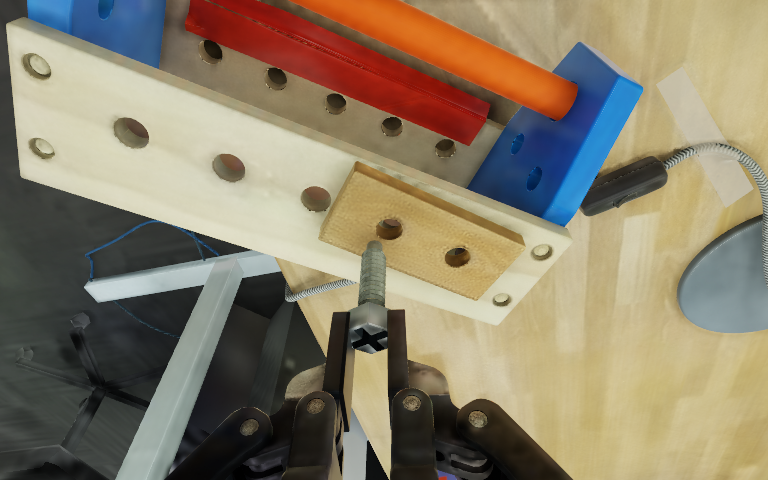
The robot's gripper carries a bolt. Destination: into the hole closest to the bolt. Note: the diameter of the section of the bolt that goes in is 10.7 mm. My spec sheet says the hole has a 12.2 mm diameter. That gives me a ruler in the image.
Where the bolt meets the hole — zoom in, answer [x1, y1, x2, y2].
[300, 180, 440, 320]
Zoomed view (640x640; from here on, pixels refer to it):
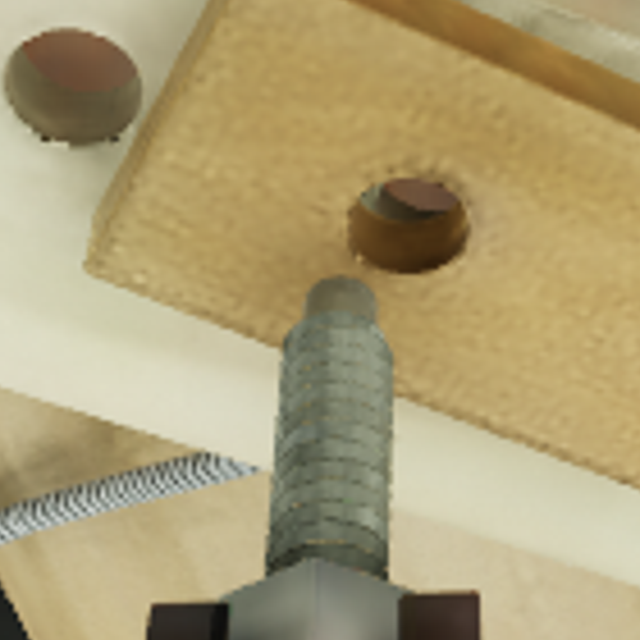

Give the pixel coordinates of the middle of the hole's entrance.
(408, 229)

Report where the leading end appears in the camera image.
(341, 300)

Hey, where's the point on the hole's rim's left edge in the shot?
(347, 227)

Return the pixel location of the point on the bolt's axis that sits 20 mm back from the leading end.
(333, 447)

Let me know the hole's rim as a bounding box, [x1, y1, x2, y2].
[347, 180, 469, 277]

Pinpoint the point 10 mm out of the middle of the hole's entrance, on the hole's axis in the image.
(408, 293)

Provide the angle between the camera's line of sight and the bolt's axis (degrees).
43.0

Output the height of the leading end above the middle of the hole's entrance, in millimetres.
4.5

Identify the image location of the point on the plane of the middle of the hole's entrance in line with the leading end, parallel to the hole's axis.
(342, 272)

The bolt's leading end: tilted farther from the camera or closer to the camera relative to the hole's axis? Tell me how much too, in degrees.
3.3° closer

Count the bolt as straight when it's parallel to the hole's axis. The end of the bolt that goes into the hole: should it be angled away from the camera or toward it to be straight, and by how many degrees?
Away from the camera, 3.3°

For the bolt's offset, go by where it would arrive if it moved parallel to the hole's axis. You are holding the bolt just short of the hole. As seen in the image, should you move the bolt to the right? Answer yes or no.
Yes

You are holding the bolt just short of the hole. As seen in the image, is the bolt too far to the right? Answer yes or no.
No

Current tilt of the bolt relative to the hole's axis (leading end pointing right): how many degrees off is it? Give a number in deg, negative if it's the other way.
0.4

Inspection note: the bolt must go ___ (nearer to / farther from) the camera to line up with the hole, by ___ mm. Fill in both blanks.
Nearer to, 5.7 mm

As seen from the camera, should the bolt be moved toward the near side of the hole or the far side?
near
